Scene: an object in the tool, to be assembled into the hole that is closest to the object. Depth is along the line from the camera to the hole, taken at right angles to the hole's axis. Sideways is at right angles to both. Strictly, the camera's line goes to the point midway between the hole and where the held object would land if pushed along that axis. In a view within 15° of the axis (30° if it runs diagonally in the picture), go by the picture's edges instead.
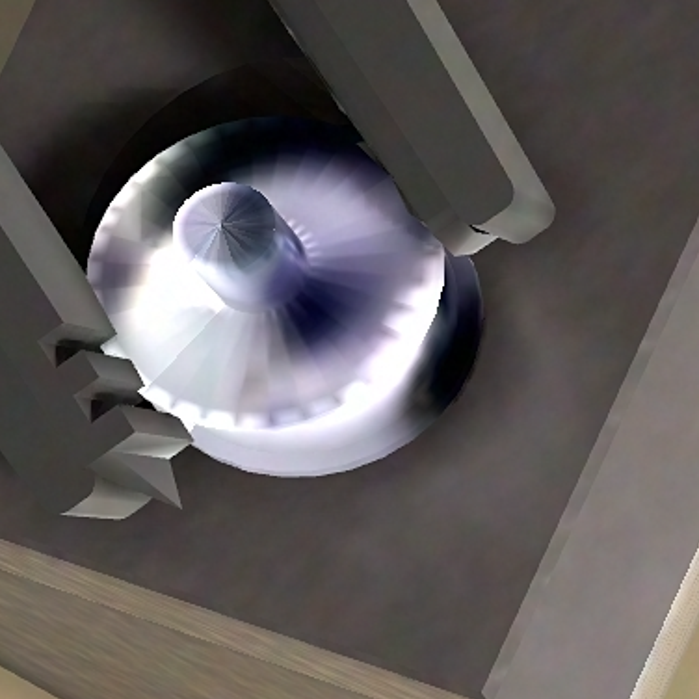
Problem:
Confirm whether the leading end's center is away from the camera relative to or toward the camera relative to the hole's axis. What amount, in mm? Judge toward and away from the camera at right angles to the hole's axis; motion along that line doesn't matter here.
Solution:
10.9 mm toward
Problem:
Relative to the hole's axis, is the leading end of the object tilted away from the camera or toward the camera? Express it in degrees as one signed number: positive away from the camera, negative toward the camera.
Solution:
9
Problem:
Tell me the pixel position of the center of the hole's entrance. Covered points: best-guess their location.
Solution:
(255, 231)
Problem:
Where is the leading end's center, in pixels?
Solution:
(307, 323)
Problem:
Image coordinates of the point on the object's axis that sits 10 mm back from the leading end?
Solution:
(243, 260)
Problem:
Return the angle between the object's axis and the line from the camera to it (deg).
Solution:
34
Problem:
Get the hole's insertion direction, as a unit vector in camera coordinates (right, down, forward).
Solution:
[0.56, 0.35, 0.75]
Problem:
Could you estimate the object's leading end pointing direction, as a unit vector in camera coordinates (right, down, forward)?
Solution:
[0.40, 0.33, 0.85]
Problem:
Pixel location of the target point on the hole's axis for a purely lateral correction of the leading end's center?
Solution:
(233, 215)
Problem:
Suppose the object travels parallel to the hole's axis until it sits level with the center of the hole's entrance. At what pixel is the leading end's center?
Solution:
(328, 338)
